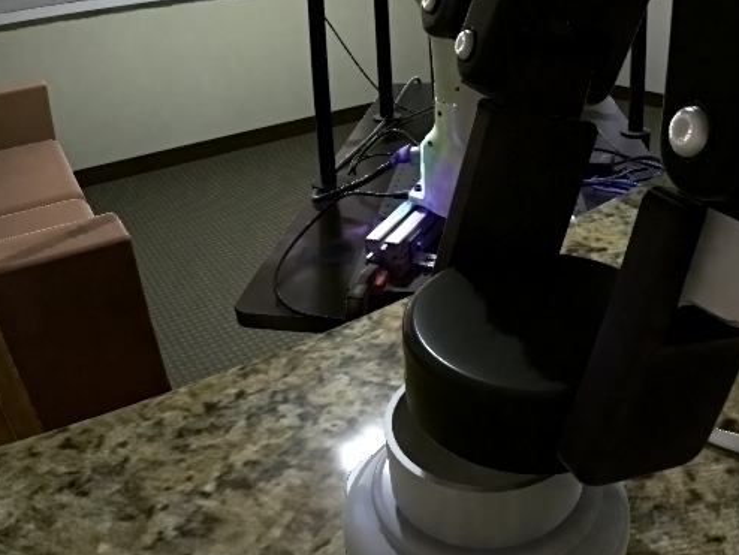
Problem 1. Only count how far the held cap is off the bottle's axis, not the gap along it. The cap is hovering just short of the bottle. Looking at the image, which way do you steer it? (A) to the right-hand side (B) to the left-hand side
B
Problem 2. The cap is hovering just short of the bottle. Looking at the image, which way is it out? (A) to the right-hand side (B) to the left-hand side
A
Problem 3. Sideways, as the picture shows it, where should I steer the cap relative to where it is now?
Further left
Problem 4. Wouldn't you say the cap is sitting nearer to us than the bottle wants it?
No
